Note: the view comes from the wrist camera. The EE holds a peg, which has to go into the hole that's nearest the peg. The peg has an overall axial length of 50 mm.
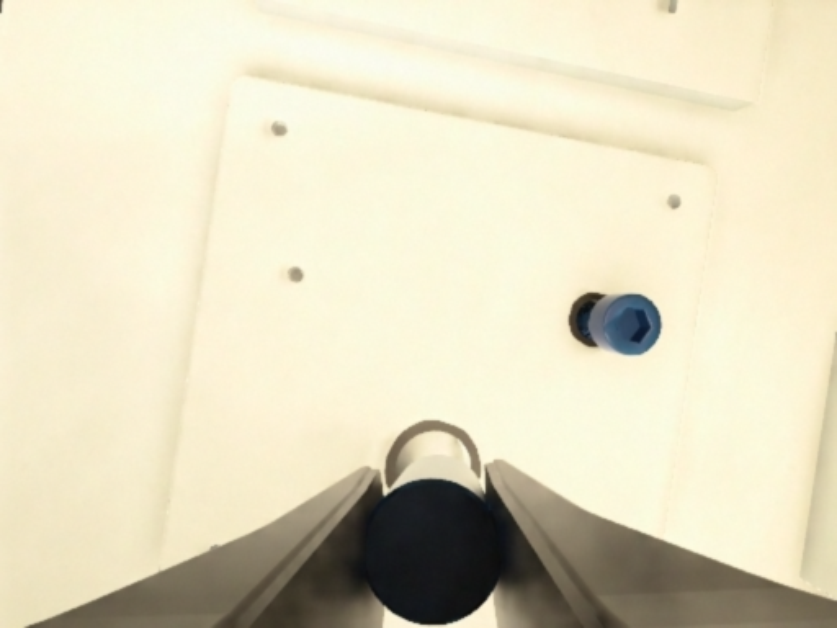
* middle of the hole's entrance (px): (433, 470)
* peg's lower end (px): (438, 500)
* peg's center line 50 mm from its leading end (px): (431, 551)
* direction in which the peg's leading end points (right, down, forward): [0.04, 0.13, 0.99]
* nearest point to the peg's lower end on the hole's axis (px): (466, 511)
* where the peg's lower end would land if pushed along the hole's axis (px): (410, 460)

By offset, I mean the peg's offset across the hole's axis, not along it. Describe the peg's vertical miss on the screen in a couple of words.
Too far up

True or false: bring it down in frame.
True

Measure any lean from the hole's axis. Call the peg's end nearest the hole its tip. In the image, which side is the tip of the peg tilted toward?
Right

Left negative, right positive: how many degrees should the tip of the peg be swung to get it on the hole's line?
-12°

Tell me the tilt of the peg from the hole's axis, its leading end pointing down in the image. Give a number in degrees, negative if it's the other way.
9

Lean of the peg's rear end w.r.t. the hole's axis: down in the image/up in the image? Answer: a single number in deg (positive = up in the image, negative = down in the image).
9
